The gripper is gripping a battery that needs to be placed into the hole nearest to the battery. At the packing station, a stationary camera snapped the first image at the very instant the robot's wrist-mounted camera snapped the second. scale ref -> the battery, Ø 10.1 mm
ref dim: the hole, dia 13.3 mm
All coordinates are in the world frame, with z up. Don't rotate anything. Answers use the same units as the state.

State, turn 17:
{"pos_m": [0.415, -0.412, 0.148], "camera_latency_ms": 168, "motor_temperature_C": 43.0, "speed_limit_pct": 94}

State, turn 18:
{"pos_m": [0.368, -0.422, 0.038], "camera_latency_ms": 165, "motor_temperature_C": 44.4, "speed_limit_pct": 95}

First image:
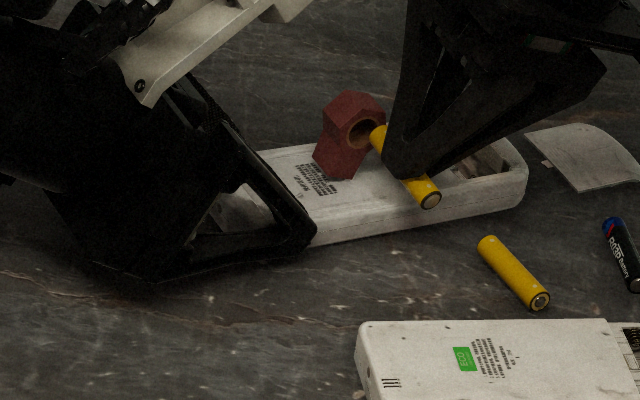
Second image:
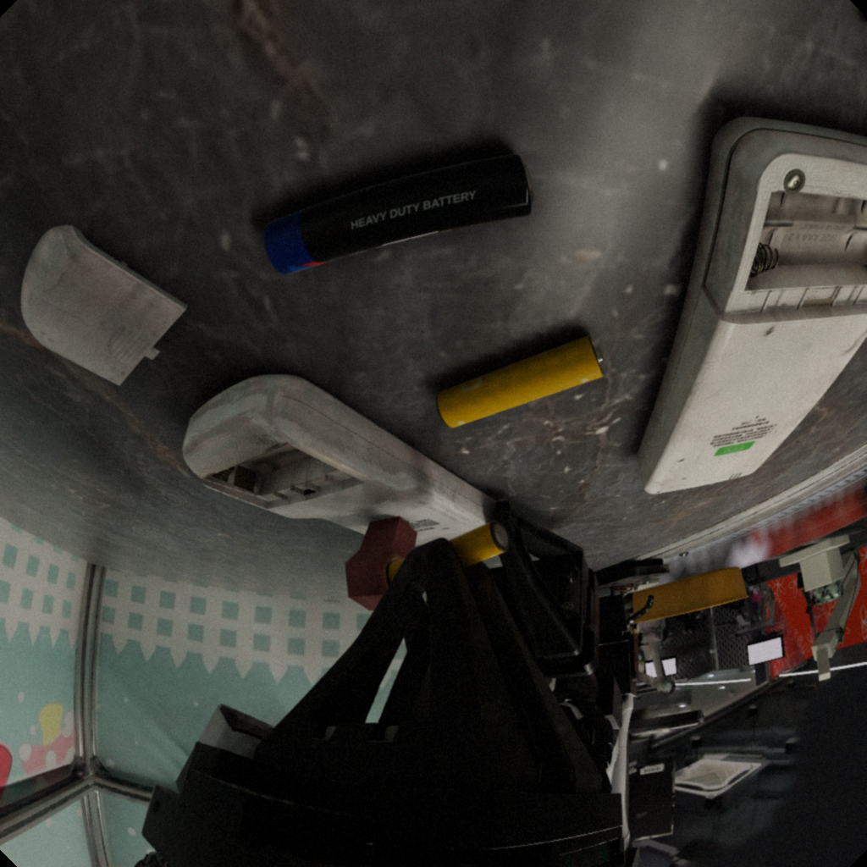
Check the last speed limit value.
95%
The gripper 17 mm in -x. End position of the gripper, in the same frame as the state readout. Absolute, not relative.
[0.351, -0.422, 0.038]
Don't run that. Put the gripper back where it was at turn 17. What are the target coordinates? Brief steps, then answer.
Now at [0.368, -0.422, 0.038]
Move by [0.047, 0.010, 0.110]
x: 0.368 + 0.047 = 0.415
y: -0.422 + 0.010 = -0.412
z: 0.038 + 0.110 = 0.148
Answer: [0.415, -0.412, 0.148]
